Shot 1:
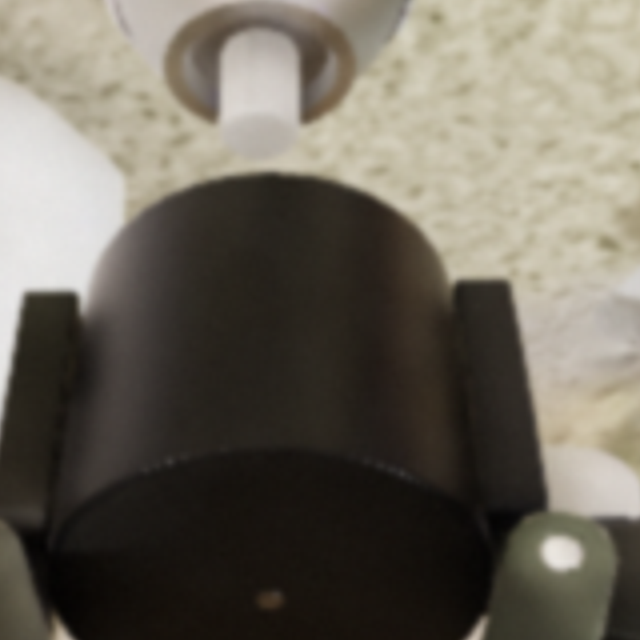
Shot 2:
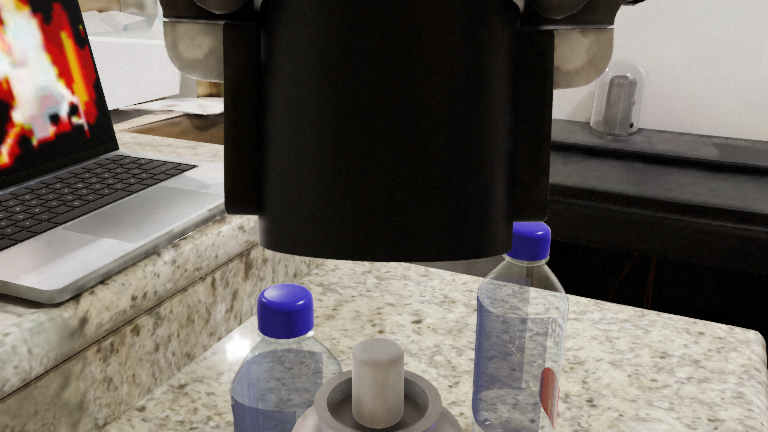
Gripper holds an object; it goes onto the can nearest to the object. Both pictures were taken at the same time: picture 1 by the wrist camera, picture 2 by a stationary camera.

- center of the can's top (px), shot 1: (259, 138)
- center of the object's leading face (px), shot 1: (269, 321)
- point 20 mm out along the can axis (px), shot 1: (258, 248)
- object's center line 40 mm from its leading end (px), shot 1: (269, 549)
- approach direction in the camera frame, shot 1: [0.02, -0.81, 0.59]
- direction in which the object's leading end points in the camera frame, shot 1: [0.02, -0.62, 0.79]
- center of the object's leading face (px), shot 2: (385, 244)
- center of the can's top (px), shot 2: (377, 348)
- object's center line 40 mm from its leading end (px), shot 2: (389, 46)
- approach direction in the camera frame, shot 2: [-0.01, 0.94, 0.35]
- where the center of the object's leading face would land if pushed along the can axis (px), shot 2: (384, 363)
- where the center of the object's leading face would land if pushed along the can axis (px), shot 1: (270, 164)

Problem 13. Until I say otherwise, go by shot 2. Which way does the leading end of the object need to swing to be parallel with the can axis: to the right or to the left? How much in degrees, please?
right, 1°

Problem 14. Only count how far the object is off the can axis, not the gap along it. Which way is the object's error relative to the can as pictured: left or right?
Right

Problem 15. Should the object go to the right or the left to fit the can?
It should go to the left.

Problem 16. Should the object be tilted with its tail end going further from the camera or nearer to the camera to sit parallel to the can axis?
nearer

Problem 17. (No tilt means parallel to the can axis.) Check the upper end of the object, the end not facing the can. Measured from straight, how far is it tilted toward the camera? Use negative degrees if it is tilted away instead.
-15°

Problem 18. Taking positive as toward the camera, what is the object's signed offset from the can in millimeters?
+6 mm

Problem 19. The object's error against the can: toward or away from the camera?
Toward
